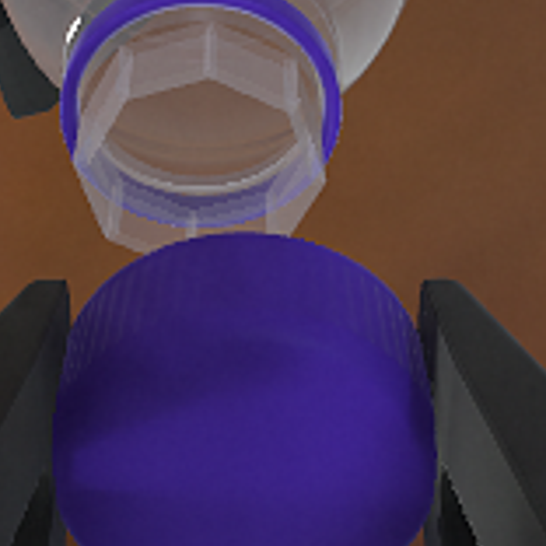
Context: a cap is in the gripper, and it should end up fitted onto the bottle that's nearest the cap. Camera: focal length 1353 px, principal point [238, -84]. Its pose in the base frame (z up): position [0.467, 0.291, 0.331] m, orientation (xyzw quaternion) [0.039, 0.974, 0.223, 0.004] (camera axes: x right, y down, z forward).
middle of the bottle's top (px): [200, 173]
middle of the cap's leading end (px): [243, 375]
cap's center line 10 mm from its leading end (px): [244, 471]
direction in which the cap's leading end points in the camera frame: [0.00, -0.42, 0.91]
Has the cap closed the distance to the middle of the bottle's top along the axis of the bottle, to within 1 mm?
no
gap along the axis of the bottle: 23.5 mm
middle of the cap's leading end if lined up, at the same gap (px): [195, 349]
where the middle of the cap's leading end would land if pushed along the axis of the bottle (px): [240, 197]
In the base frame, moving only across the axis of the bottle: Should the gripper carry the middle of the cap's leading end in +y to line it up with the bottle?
no
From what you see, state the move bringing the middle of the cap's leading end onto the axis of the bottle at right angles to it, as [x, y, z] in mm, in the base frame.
[3.7, -3.1, 0.0]
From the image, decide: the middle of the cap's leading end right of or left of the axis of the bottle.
right
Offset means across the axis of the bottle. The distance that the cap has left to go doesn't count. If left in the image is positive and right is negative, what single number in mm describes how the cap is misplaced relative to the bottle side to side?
-3.9 mm
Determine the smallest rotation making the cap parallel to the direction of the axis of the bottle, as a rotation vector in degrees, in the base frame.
[-1, -1, 0]
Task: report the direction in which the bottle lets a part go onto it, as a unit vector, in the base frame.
[0.00, 0.00, -1.00]
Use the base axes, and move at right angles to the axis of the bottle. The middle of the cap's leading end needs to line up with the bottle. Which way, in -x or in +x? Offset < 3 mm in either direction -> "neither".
+x
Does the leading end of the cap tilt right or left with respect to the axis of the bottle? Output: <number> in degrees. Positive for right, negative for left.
+1
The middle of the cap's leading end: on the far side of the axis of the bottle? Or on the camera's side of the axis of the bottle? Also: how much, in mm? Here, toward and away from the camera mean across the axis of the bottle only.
far side, 2.8 mm
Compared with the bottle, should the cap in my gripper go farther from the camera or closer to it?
It should go closer to the camera.
